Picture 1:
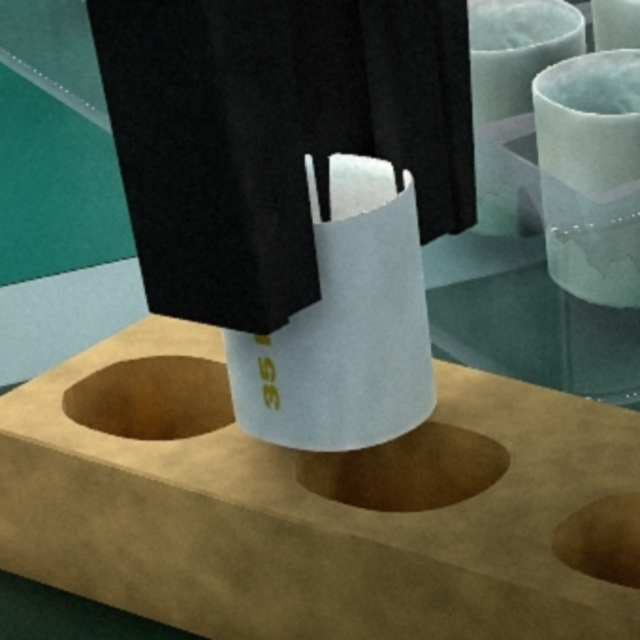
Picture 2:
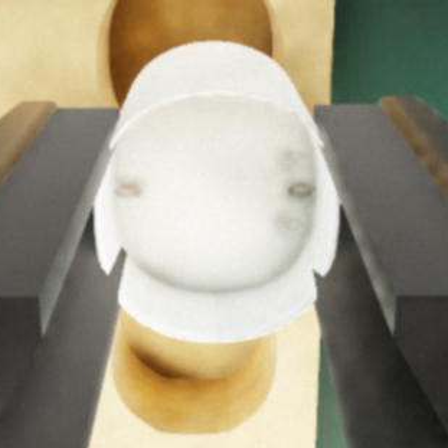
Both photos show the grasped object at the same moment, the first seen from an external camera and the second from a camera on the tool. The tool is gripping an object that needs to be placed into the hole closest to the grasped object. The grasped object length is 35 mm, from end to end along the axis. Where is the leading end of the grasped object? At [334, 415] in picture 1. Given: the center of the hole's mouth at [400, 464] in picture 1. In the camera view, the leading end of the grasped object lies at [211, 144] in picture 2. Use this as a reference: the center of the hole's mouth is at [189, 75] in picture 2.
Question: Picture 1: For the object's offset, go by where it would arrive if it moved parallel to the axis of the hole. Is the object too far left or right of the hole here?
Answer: left
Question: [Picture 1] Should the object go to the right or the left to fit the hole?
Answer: It should go to the right.
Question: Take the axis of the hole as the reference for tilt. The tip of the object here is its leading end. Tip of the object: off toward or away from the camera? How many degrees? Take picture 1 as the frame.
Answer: Toward, 2.0°
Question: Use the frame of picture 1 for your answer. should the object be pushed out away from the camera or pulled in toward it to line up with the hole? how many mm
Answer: pulled in toward the camera, 3.6 mm
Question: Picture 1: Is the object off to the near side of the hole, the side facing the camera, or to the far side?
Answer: far
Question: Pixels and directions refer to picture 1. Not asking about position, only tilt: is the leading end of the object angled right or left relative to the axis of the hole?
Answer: Right
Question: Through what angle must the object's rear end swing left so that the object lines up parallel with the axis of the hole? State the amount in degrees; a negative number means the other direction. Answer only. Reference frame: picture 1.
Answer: -2.0
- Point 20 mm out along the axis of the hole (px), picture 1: [389, 338]
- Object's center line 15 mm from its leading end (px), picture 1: [321, 320]
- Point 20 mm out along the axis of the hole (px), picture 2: [189, 97]
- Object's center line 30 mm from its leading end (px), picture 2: [215, 212]
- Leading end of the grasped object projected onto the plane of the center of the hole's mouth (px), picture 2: [210, 135]
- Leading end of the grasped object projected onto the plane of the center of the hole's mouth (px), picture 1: [338, 458]
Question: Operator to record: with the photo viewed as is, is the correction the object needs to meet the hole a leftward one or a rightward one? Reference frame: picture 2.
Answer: Leftward
